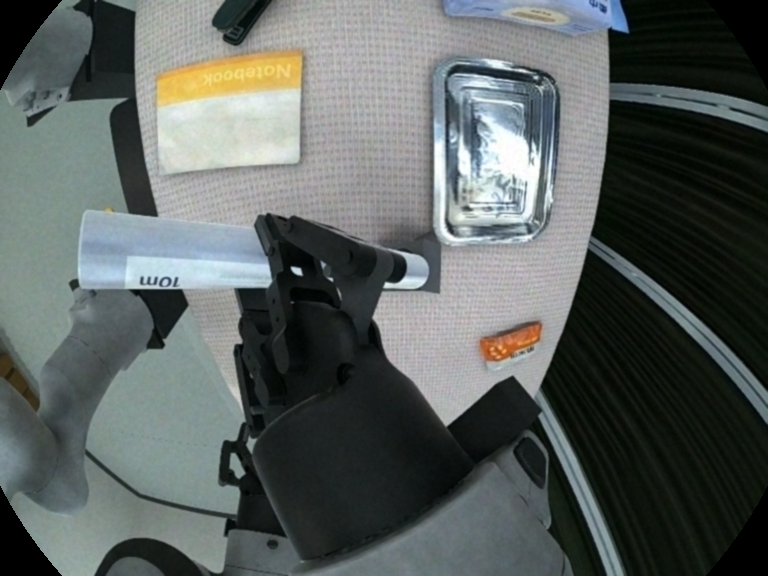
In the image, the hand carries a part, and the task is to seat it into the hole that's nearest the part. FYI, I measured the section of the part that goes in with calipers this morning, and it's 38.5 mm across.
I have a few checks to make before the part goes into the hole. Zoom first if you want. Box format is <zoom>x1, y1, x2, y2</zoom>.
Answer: <zoom>350, 190, 470, 310</zoom>
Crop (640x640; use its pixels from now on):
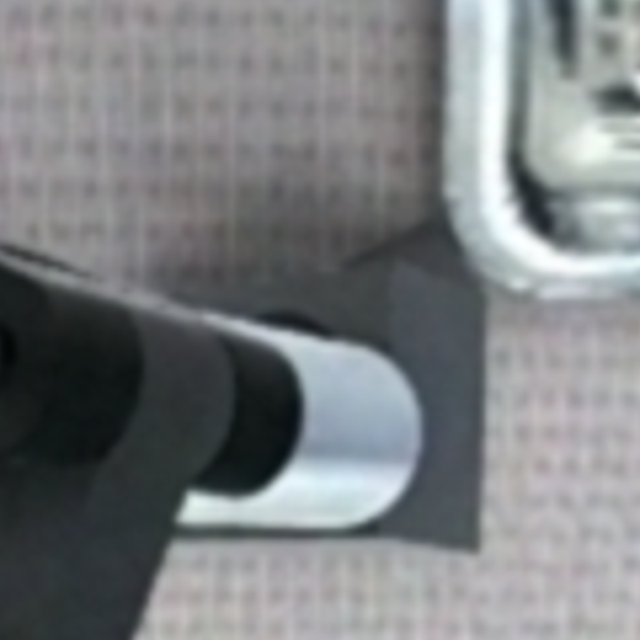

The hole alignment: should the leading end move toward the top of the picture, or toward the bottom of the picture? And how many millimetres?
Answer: 4.3 mm up

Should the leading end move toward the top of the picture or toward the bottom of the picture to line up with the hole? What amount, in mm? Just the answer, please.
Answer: 4.3 mm up

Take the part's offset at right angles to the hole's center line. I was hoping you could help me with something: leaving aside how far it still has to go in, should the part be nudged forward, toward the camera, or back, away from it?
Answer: back

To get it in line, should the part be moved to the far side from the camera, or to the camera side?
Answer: To the far side from the camera, 24.9 mm.

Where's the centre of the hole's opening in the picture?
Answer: (272, 397)

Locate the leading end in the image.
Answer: (343, 435)

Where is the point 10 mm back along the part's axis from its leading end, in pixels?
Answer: (319, 433)

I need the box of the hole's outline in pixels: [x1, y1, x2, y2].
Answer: [206, 310, 344, 485]

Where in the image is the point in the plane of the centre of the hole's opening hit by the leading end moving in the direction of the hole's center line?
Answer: (353, 437)

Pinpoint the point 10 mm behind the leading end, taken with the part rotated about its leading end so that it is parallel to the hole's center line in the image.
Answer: (314, 428)

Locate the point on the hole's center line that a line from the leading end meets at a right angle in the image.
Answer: (263, 395)
